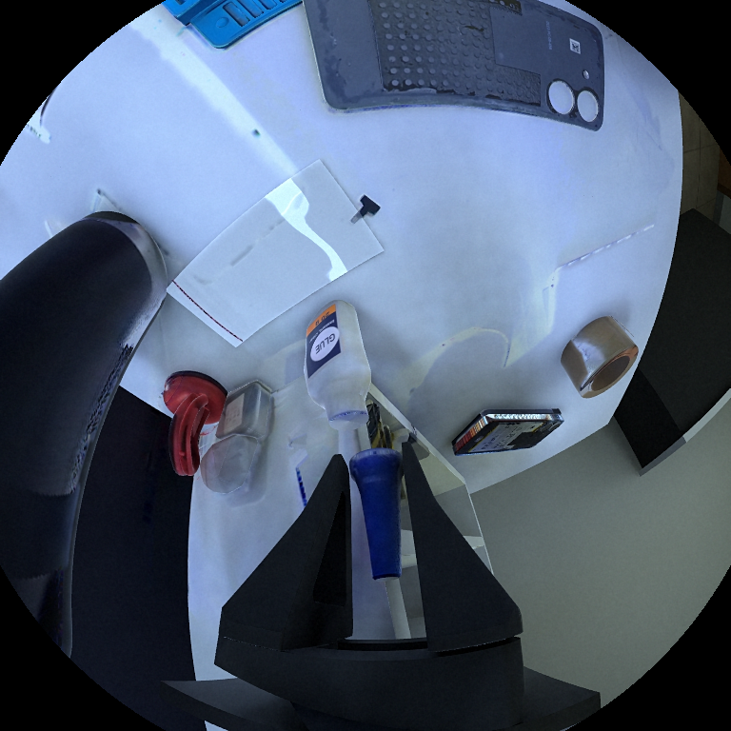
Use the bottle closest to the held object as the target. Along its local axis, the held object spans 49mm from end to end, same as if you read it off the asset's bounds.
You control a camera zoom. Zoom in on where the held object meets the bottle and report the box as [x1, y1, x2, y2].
[250, 360, 490, 600]
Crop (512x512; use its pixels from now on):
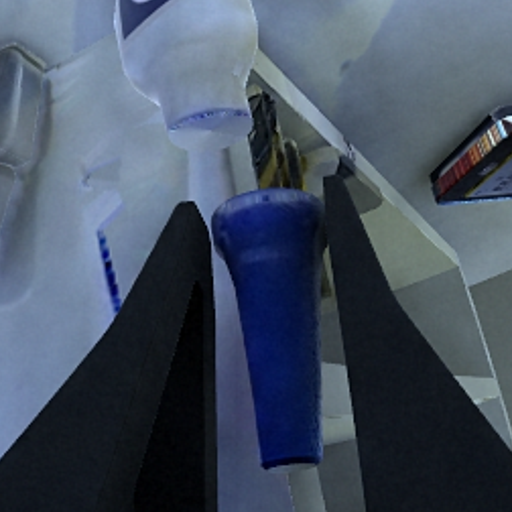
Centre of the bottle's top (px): (210, 131)
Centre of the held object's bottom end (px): (269, 218)
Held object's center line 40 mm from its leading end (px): (291, 416)
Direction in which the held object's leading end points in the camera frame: [-0.07, -0.61, 0.79]
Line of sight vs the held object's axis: 57°
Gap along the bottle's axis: 20.2 mm
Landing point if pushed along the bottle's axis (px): (252, 132)
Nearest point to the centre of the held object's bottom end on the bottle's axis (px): (223, 219)

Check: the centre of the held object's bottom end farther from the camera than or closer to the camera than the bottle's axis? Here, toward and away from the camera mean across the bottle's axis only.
Farther

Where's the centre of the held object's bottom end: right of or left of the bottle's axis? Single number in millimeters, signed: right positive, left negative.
8.6

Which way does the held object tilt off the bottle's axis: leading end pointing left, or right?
Right

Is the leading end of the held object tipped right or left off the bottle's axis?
Right

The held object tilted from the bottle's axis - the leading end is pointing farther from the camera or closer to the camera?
Farther
